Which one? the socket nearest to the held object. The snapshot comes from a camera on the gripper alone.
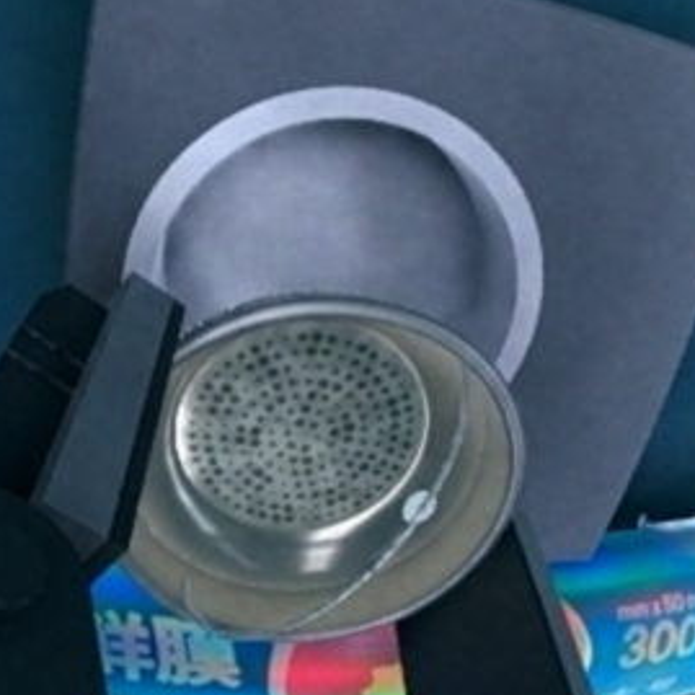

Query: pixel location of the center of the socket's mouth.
(340, 306)

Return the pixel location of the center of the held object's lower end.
(302, 433)

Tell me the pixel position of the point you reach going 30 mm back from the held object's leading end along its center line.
(333, 596)

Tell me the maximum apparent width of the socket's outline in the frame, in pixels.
370 px

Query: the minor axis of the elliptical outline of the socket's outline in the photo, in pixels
338 px

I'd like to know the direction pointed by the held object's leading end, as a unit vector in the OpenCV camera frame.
[-0.07, -0.30, 0.95]

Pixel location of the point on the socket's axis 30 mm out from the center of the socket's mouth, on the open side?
(375, 410)

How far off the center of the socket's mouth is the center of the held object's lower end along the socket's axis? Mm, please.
18 mm

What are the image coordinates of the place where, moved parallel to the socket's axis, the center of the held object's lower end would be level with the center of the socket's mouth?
(293, 369)

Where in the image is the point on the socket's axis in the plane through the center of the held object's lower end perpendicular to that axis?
(359, 363)

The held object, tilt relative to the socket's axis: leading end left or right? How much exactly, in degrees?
Left, 1°

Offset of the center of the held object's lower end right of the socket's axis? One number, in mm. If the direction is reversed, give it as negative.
-9

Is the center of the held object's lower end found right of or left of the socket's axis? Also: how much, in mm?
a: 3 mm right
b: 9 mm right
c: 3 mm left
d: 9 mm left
d

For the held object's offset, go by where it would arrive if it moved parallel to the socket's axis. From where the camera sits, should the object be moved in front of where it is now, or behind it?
in front
